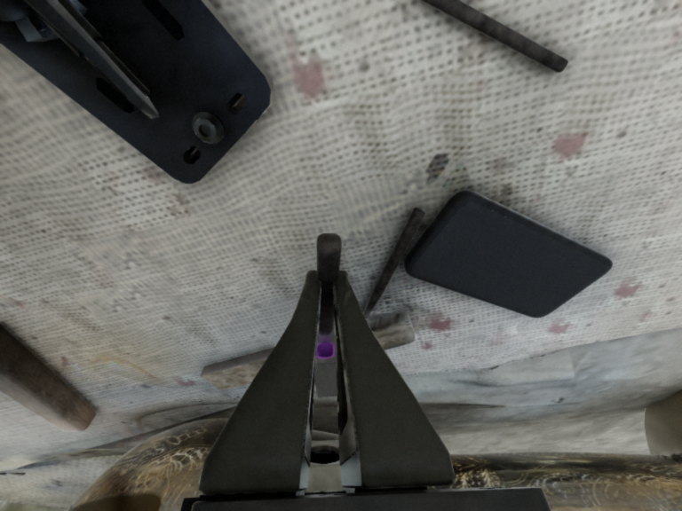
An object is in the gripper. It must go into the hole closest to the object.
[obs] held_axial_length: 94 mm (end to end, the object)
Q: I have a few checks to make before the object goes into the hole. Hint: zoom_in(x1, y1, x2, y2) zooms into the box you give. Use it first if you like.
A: zoom_in(270, 280, 370, 380)
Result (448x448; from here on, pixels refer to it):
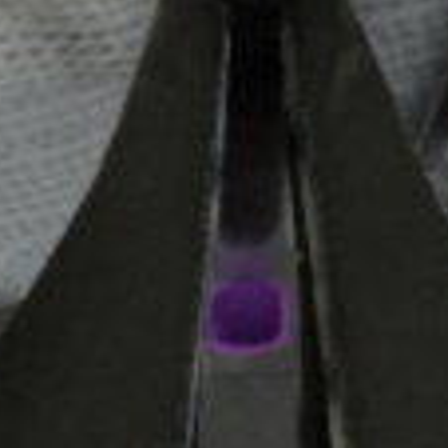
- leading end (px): [244, 276]
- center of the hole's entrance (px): [246, 314]
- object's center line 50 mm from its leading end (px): [251, 98]
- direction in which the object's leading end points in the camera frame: [-0.06, 0.63, 0.77]
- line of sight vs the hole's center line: 32.4 degrees
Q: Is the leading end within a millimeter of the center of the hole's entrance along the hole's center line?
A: no
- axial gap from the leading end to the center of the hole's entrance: 4.8 mm
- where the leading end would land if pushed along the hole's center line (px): [246, 296]
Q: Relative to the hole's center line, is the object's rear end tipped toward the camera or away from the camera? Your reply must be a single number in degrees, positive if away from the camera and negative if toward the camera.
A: -12.9
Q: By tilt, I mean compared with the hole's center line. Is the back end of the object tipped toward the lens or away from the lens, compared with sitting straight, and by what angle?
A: Toward the lens, 12.9°
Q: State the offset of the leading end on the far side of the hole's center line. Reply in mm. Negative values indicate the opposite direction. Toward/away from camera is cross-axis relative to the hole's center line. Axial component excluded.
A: 2.8
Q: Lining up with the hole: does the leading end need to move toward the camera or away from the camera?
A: toward
